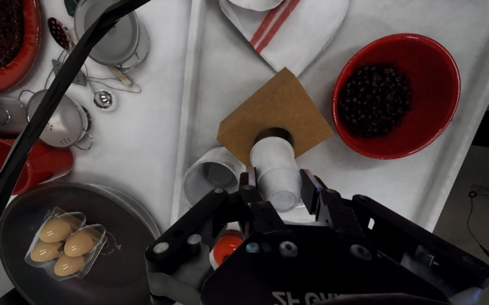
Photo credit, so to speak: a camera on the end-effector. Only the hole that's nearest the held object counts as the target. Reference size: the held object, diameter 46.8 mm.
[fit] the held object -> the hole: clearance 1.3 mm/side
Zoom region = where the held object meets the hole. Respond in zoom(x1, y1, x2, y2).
zoom(180, 90, 340, 250)
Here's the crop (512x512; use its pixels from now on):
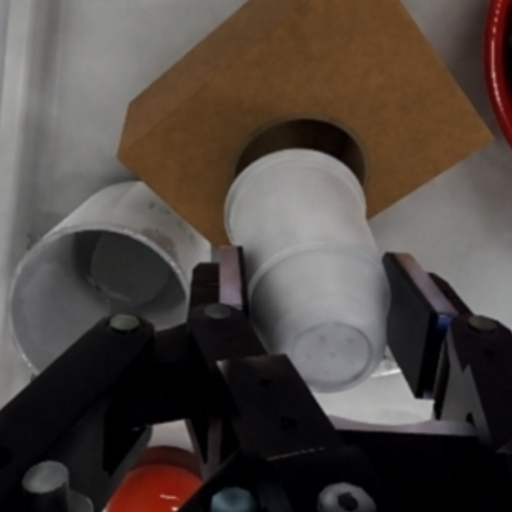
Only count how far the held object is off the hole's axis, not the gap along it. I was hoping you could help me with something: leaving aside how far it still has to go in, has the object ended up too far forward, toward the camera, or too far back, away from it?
forward
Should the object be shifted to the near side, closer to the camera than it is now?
No
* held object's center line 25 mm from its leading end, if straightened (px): [304, 259]
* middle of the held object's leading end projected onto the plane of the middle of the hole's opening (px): [284, 169]
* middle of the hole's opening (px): [299, 178]
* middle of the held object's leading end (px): [293, 212]
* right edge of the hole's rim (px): [364, 162]
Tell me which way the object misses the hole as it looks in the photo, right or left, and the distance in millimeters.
Left, 5 millimeters
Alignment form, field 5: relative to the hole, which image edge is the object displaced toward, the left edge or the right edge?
Left edge
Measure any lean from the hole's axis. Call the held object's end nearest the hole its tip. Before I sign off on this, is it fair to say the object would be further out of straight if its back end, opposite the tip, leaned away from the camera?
No
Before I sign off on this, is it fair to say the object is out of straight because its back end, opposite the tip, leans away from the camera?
No
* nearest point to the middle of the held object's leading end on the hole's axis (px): [310, 221]
